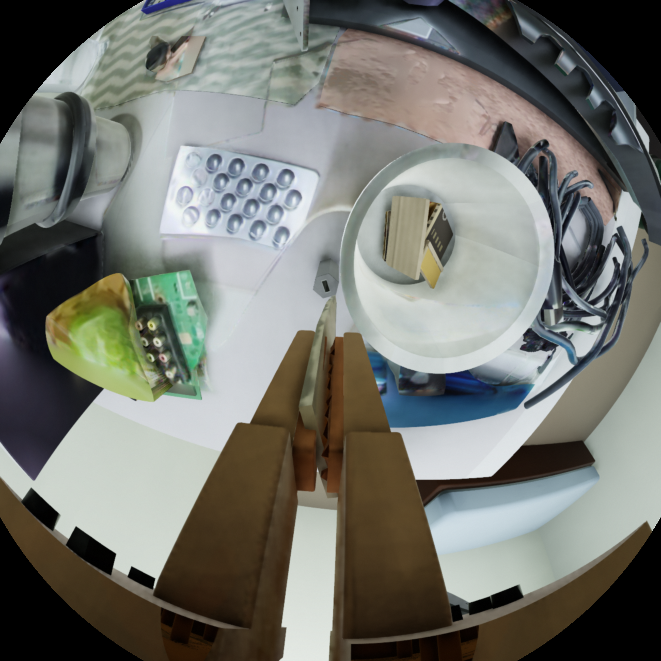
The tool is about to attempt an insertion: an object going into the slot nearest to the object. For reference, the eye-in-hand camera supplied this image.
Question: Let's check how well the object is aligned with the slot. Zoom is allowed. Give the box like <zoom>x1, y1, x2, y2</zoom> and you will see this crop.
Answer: <zoom>270, 260, 370, 360</zoom>
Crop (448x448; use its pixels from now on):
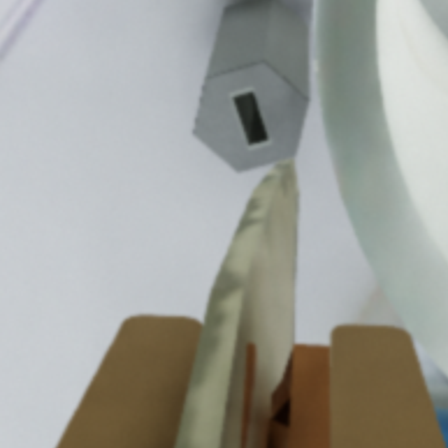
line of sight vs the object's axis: 12 degrees
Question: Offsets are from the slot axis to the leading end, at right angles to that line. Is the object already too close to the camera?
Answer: No
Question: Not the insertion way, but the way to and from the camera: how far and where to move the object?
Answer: 3 mm closer to the camera
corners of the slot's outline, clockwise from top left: (232, 97), (252, 91), (269, 139), (248, 145)
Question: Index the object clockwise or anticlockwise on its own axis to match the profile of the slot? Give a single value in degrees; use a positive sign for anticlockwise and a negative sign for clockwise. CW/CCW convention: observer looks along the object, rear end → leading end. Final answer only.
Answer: 5
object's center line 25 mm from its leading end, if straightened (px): (283, 255)
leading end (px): (286, 164)
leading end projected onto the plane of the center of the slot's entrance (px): (287, 141)
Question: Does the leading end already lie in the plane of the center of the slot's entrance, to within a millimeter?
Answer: no
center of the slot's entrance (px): (250, 118)
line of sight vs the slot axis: 19 degrees
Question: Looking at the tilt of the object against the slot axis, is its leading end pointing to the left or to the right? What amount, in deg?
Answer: 1 degree right
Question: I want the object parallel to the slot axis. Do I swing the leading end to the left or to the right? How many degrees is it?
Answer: 1 degree left
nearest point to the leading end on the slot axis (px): (248, 139)
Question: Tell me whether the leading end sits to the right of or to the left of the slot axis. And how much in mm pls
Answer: 5 mm right
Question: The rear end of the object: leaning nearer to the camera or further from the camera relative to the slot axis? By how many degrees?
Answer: 9 degrees nearer
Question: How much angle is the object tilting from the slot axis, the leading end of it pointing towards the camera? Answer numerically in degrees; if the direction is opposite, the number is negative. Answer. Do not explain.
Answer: -9
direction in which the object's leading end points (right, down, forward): [0.04, -0.33, 0.94]
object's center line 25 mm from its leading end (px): (280, 215)
